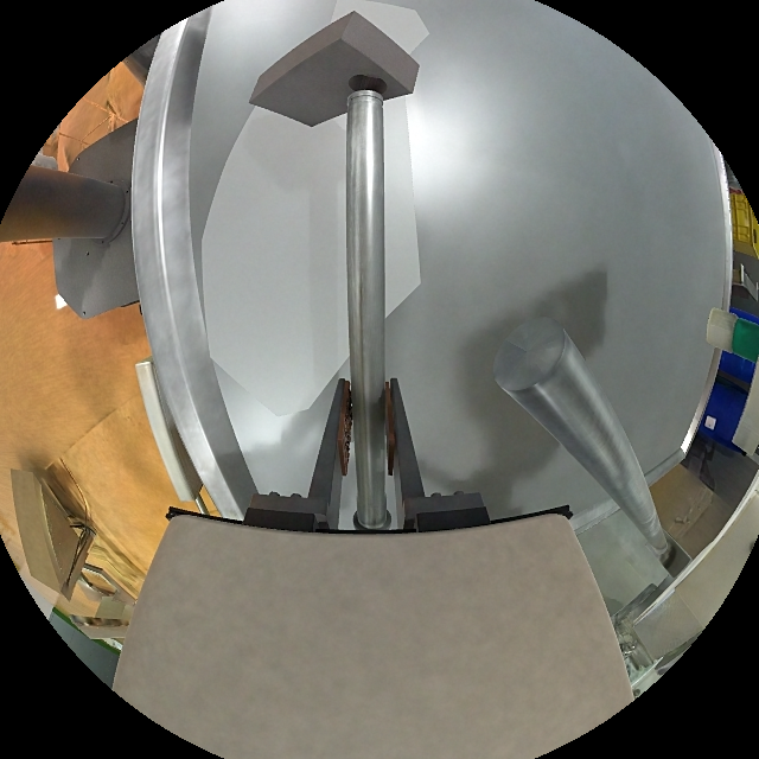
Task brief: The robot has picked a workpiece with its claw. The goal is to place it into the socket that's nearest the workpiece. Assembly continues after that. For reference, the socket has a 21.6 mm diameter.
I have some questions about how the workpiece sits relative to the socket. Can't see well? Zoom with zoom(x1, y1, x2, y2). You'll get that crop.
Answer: zoom(270, 30, 450, 210)
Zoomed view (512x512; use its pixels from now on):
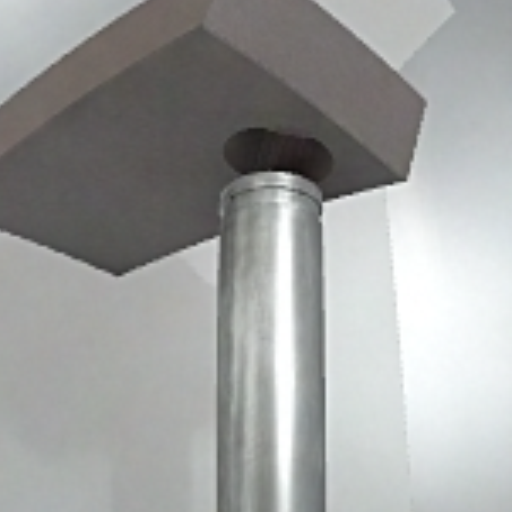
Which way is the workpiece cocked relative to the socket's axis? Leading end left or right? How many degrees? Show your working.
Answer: Leading end at (271, 195)
50 mm back along its center line: (271, 404)
If it were straight, that would be at (216, 401)
The difference has a component of 54.3 px right
At about 5.59 px/mm, that's 54.3 / 5.59 = 9.7 mm
Its back end leans asin(9.7 / 50) = 11° that way, so its leading end points left
Answer: 11 degrees left
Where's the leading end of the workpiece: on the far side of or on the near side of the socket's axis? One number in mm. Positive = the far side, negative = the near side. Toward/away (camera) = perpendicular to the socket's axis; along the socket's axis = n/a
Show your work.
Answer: Leading end at (271, 195), socket at (278, 157)
Gap along the axis ≈ 9.5 mm
Pushed straight in, it lands at (281, 162)
Its miss has a component of 4.0 px to the far side
Scale that way ≈ 2.69 px/mm
Offset = 4.0 / 2.69 = 1.5 mm
Answer: 1.5
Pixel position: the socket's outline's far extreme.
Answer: (270, 184)
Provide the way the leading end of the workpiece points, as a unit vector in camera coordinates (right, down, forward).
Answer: [-0.01, -0.93, -0.36]
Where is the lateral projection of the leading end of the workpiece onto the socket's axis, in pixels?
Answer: (268, 190)
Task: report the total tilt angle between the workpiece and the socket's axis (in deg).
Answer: 11
